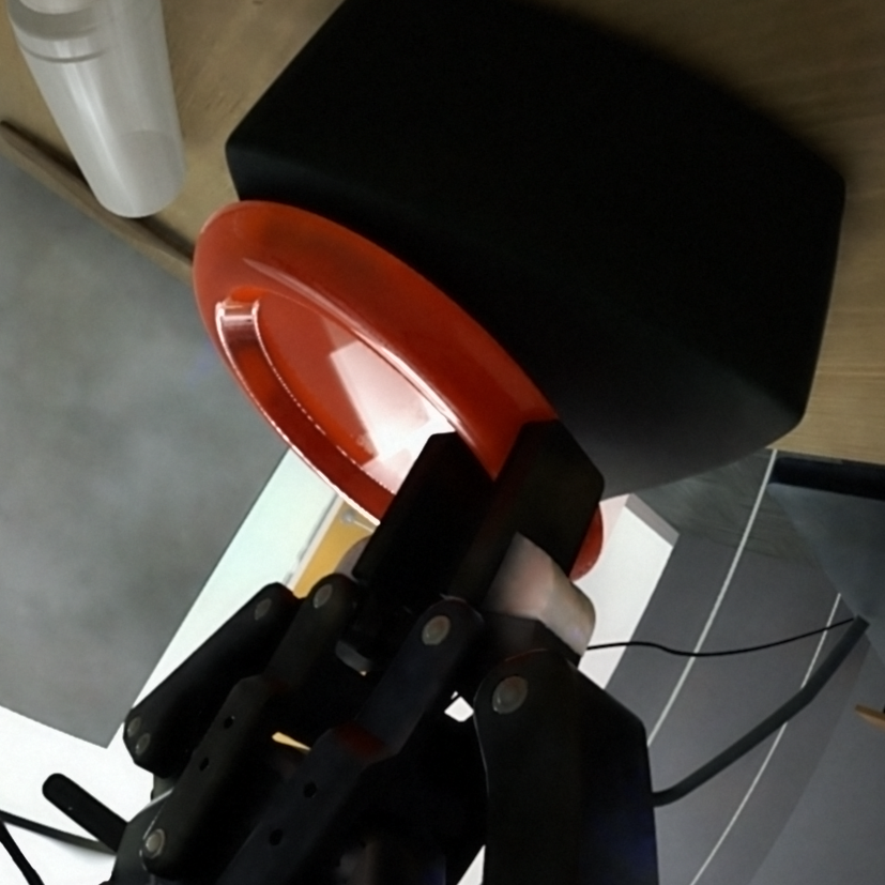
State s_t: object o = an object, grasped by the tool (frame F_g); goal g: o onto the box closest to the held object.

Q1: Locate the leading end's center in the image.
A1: (380, 416)
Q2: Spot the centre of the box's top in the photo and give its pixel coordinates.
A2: (468, 381)
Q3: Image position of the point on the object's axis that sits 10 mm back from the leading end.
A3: (357, 440)
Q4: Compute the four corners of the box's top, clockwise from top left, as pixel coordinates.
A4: (186, 116), (841, 431), (593, 507), (310, 361)
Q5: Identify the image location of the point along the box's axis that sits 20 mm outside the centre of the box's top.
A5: (437, 439)
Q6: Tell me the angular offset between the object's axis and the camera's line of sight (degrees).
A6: 69.6°
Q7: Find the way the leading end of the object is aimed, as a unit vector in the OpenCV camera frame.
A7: [0.65, -0.66, 0.38]
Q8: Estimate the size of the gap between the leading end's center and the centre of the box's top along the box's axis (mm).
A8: 22.4 mm
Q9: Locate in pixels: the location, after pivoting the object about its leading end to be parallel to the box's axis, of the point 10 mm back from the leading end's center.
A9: (363, 446)
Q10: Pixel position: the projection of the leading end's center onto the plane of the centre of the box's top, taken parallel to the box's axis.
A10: (416, 351)
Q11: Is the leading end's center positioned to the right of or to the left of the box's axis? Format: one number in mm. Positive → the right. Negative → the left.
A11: -18.1
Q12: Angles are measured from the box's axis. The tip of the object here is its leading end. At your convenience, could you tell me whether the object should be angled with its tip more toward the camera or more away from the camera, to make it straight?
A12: Toward
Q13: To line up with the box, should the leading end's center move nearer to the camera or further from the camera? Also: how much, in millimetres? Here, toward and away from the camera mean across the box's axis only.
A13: further, 2.4 mm
